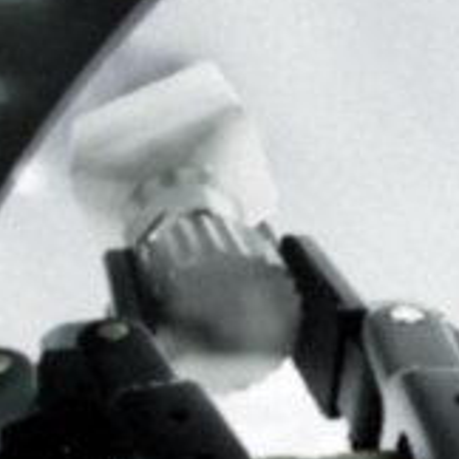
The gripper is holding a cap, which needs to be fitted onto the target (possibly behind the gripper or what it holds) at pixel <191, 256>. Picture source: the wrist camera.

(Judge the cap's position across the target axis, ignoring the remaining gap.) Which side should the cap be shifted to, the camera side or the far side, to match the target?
The far side, 4 mm.
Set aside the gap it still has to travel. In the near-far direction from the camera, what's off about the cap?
It's too near the camera.
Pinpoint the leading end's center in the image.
[203, 287]
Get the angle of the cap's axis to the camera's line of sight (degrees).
27
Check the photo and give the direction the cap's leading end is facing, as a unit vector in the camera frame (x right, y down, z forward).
[-0.04, -0.48, 0.88]
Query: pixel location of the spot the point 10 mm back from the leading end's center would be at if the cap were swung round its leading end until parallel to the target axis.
[209, 309]
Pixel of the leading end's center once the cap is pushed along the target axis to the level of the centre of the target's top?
[188, 239]
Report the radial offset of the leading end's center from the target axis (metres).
0.005
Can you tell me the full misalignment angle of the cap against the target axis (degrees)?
4
